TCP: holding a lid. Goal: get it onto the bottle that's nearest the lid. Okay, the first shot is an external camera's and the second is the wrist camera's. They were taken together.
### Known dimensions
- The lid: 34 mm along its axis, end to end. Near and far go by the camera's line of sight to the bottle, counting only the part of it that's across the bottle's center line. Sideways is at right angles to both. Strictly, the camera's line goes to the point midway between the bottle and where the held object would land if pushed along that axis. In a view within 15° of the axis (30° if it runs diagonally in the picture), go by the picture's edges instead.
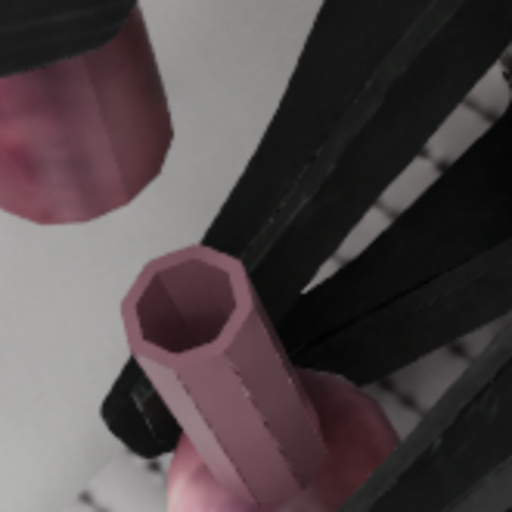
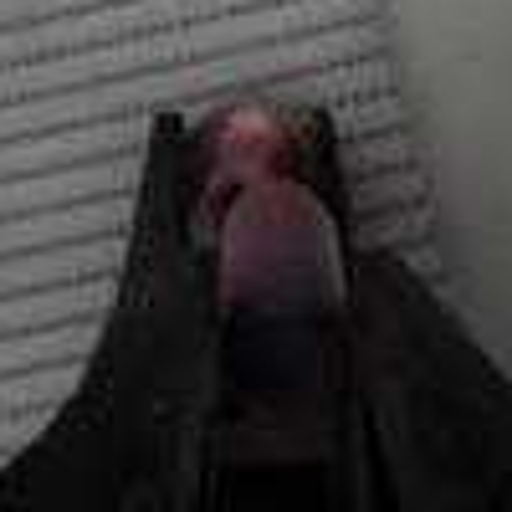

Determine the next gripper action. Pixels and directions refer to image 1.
Tilt the lid's tail end 9° left, pivoting on its leading end. Move the lid 1 mm right and 7 mm toward the camera. Then push it straight on.
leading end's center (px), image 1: (76, 151)
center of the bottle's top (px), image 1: (185, 305)
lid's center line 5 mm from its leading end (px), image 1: (62, 106)
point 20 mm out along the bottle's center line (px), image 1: (106, 169)
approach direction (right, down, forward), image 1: [0.26, 0.31, 0.91]
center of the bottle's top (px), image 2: (235, 212)
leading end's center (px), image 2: (279, 231)
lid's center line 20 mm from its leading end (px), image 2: (282, 302)
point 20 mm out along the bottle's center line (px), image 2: (228, 246)
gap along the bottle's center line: 15 mm
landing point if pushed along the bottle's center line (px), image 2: (278, 206)
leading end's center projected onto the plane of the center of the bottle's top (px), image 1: (139, 255)
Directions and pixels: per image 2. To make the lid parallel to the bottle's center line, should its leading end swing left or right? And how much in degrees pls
right, 1°
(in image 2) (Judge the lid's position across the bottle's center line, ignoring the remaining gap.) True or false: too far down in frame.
False
